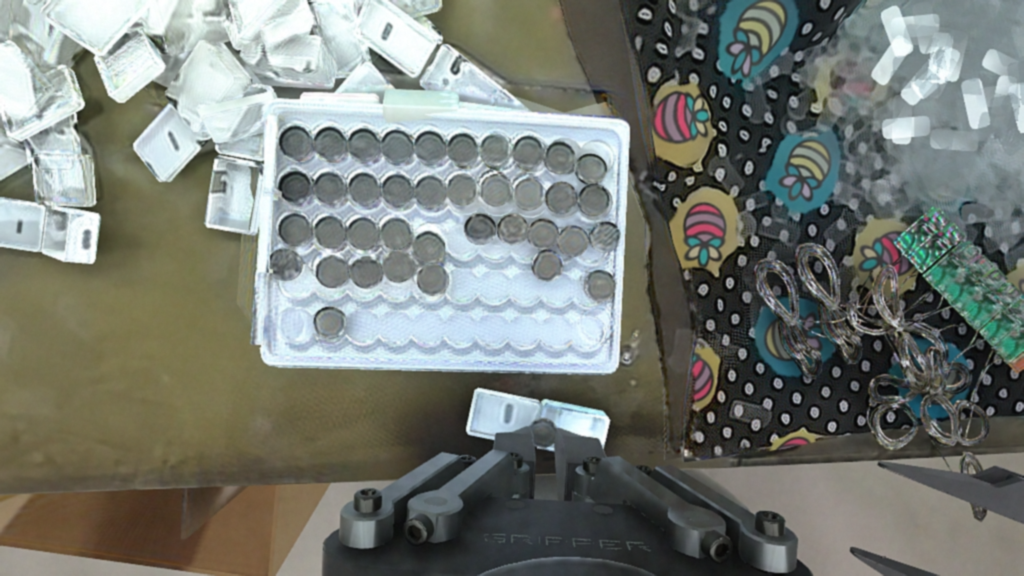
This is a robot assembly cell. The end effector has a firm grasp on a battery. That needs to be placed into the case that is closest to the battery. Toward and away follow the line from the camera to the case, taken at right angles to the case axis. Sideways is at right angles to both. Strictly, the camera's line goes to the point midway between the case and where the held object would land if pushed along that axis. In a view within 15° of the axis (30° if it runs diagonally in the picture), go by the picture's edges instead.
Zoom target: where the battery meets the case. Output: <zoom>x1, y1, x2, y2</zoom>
<zoom>440, 320, 670, 550</zoom>
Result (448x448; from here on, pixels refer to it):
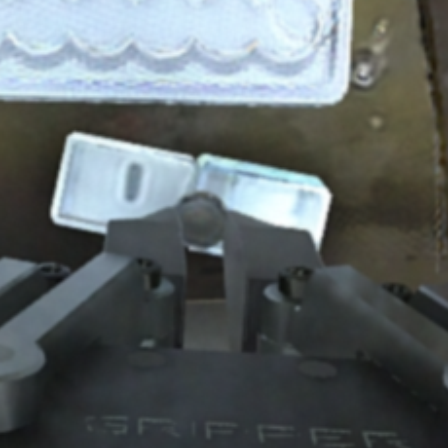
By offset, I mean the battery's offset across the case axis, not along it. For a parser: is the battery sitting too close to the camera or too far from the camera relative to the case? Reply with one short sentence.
It is too close to the camera.
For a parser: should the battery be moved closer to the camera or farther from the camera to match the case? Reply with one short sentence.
It should be moved farther from the camera.
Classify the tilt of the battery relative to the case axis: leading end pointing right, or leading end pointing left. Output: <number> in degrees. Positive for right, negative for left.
5
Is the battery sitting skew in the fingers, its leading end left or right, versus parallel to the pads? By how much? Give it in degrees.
Hard to tell from this view: probably between 26° left and 4° right. A closer look or another angle would help.
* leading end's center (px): x=199, y=216
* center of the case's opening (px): x=258, y=218
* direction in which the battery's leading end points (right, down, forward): [0.02, -0.08, 1.00]
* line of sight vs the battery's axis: 19°
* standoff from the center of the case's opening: 4 mm
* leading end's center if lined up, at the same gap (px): x=261, y=224
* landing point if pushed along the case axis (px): x=197, y=211
